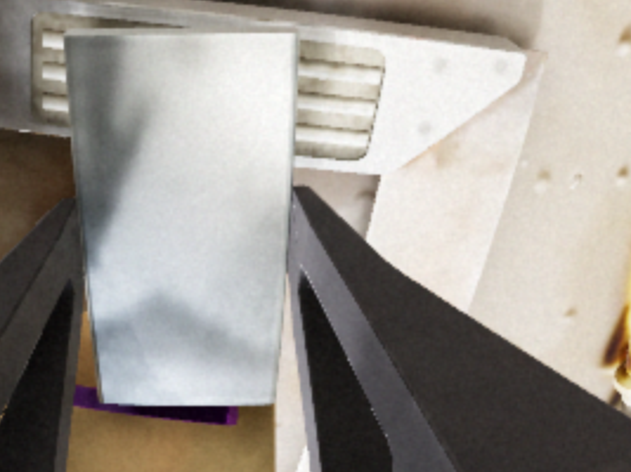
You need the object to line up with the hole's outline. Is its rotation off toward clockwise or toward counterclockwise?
It's off toward counterclockwise.

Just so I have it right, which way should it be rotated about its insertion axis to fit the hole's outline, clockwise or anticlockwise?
Clockwise

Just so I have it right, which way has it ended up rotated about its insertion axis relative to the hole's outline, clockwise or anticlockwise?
Anticlockwise

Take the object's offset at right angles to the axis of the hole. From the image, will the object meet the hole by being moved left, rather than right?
Yes

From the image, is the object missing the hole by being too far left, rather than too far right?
No

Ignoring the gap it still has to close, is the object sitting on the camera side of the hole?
Yes

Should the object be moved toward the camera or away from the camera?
away from the camera

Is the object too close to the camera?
Yes.

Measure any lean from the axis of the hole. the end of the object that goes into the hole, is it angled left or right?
right

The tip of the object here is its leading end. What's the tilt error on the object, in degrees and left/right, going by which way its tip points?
4° right

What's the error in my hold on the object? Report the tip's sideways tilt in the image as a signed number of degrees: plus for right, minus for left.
4°
